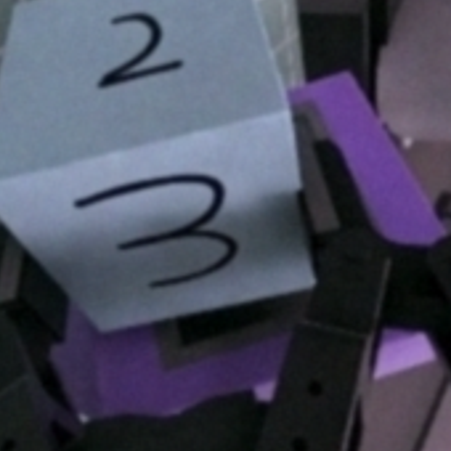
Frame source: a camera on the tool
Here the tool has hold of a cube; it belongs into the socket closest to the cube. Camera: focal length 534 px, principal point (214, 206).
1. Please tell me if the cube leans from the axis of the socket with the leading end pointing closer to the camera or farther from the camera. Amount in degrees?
Closer, 6 degrees
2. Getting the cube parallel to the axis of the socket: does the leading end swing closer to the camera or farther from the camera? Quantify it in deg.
Farther, 6 degrees
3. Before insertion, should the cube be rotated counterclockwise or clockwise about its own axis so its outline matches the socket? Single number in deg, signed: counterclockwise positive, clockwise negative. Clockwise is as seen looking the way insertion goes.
7
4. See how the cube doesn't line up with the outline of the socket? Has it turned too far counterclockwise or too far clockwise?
clockwise
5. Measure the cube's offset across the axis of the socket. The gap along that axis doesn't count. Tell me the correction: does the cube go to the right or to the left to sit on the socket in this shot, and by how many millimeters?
To the right, 17 millimeters
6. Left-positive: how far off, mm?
17 mm
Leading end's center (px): (194, 217)
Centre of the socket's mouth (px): (247, 218)
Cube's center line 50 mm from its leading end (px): (148, 105)
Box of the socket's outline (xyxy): [134, 112, 388, 349]
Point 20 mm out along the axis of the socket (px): (238, 185)
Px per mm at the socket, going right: 2.9
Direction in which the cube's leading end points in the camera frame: [0.21, 0.60, 0.77]
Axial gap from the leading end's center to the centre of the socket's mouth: 6 mm
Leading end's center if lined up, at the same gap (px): (244, 208)
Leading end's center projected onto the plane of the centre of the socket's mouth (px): (198, 227)
